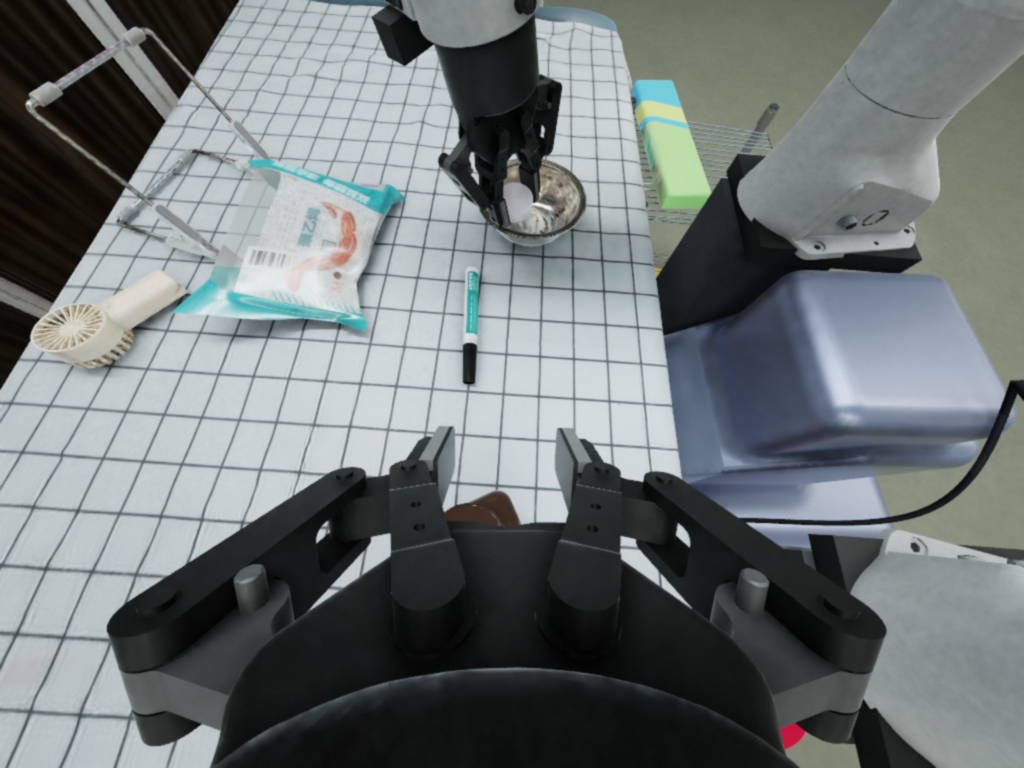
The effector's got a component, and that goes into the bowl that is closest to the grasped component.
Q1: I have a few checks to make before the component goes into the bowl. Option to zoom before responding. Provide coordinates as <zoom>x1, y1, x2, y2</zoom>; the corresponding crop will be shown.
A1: <zoom>360, 130, 600, 370</zoom>
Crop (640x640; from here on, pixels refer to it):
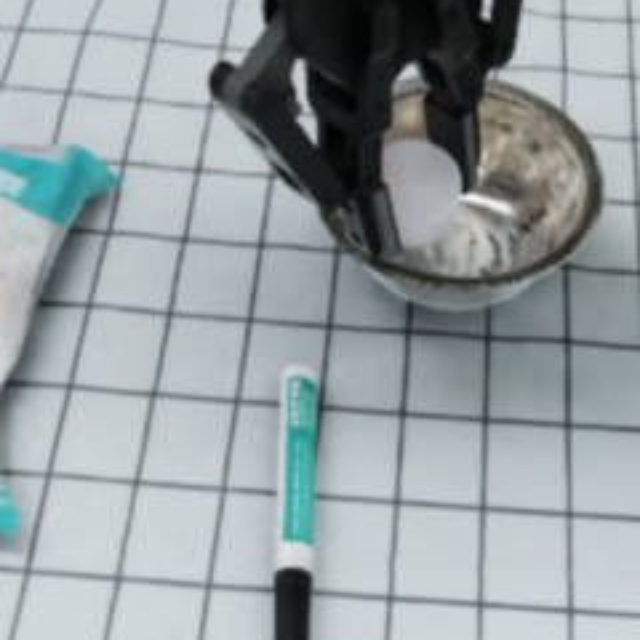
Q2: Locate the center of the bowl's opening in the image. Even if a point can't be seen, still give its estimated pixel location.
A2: [458, 177]
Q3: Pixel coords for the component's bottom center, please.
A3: [411, 204]
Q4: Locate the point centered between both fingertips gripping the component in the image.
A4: [416, 205]
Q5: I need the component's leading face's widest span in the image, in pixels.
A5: 93
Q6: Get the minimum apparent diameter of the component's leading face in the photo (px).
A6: 84
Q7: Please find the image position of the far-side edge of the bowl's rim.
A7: [464, 85]
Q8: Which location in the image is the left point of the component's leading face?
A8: [365, 201]
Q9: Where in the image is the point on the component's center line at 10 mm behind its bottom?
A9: [412, 189]
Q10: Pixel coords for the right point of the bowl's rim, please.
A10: [590, 187]
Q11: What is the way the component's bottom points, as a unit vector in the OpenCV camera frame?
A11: [-0.02, 0.16, 0.99]
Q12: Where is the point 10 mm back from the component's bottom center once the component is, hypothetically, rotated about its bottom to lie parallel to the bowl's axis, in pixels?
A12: [412, 185]
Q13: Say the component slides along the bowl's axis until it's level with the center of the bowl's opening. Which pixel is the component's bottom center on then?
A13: [410, 223]
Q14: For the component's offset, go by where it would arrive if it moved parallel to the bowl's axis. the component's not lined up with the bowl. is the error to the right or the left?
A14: to the left
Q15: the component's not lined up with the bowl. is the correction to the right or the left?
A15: to the right
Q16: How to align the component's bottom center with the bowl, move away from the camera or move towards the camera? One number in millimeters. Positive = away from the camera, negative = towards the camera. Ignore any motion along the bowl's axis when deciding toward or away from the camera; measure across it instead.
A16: 30.6
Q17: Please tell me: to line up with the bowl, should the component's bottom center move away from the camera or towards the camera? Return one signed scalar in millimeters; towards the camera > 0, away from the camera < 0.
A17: -30.6
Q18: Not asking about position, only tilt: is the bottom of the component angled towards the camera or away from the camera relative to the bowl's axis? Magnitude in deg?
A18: 12° away
